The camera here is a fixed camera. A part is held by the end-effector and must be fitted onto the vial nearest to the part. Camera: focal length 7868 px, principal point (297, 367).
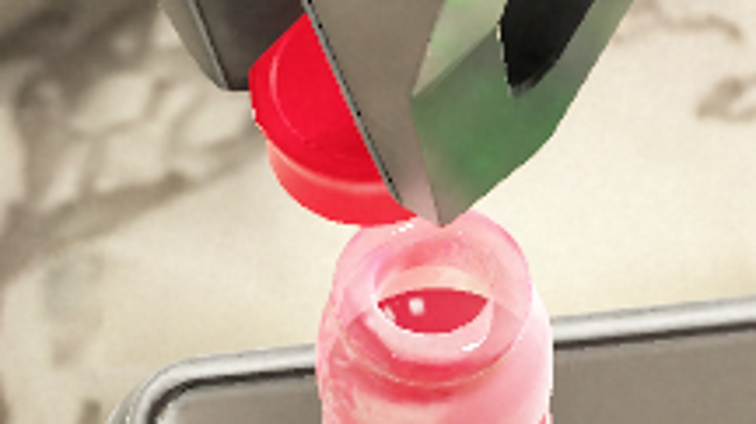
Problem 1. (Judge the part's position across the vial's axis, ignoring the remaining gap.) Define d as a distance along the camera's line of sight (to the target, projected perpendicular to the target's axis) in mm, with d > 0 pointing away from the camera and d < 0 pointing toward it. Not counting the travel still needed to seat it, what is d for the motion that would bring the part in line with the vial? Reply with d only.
-6.7
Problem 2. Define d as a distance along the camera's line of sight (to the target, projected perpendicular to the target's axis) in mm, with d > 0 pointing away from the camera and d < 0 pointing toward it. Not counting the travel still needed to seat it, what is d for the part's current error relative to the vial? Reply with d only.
6.7
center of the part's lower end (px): (369, 142)
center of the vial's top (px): (431, 280)
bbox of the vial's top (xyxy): [332, 196, 531, 365]
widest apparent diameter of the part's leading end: 206 px
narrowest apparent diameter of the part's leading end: 172 px
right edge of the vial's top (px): (531, 275)
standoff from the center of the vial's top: 0.0099 m
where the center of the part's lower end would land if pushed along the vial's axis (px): (373, 210)
